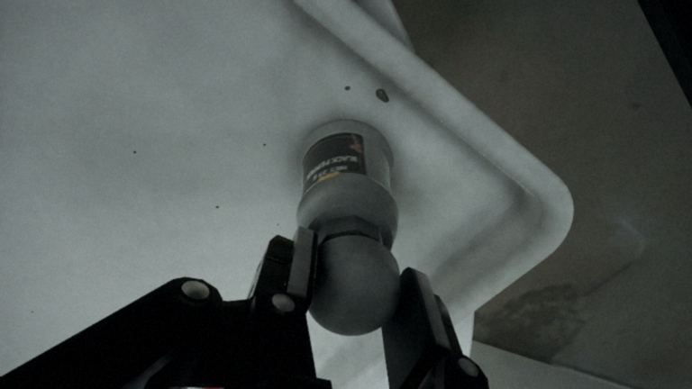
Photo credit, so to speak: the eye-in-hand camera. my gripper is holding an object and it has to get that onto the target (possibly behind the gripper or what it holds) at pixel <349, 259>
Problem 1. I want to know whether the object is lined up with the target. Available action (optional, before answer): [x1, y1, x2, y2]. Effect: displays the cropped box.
[270, 200, 420, 350]
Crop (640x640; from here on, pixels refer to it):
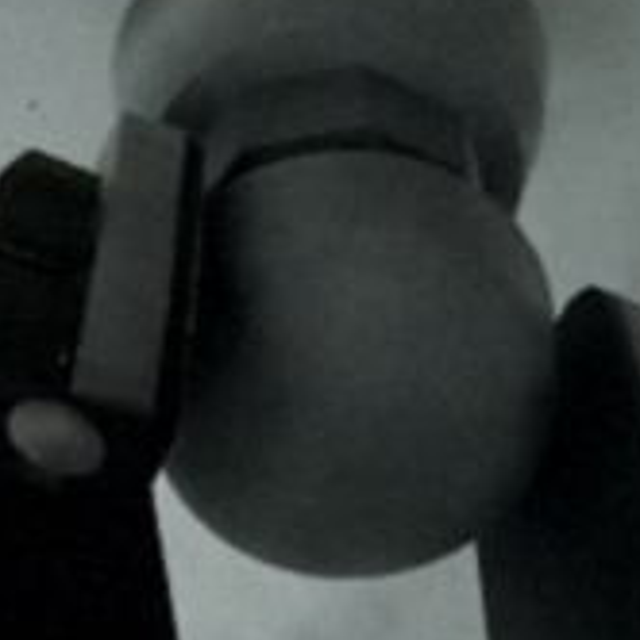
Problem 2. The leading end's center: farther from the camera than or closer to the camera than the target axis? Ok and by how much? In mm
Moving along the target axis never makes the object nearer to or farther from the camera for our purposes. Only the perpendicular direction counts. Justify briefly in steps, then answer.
Leading end at (345, 338), target at (337, 252)
Gap along the axis ≈ 9.5 mm
Pushed straight on, it lands at (341, 254)
Its miss has a component of 2.7 px farther from the camera
Scale that way ≈ 9.73 px/mm
Offset = 2.7 / 9.73 = 0.3 mm
Answer: farther, 0.3 mm
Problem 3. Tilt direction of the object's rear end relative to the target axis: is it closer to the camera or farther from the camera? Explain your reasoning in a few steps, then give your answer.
If it were straight, the object would be seen about 43° from end-on
It's seen about 31° from end-on
Its rear end leans 43 - 31 = 12° closer to the camera, so its leading end points farther from the camera
Answer: closer
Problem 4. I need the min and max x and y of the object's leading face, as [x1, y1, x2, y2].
[136, 150, 554, 513]
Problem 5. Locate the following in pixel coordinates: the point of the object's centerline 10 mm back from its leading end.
(353, 413)
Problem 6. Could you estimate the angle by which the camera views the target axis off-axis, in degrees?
41°
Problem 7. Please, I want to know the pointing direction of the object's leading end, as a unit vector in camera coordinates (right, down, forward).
[-0.04, -0.35, 0.94]
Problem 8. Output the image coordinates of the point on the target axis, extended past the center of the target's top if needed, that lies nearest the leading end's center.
(341, 335)
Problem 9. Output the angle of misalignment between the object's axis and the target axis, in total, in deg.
12°
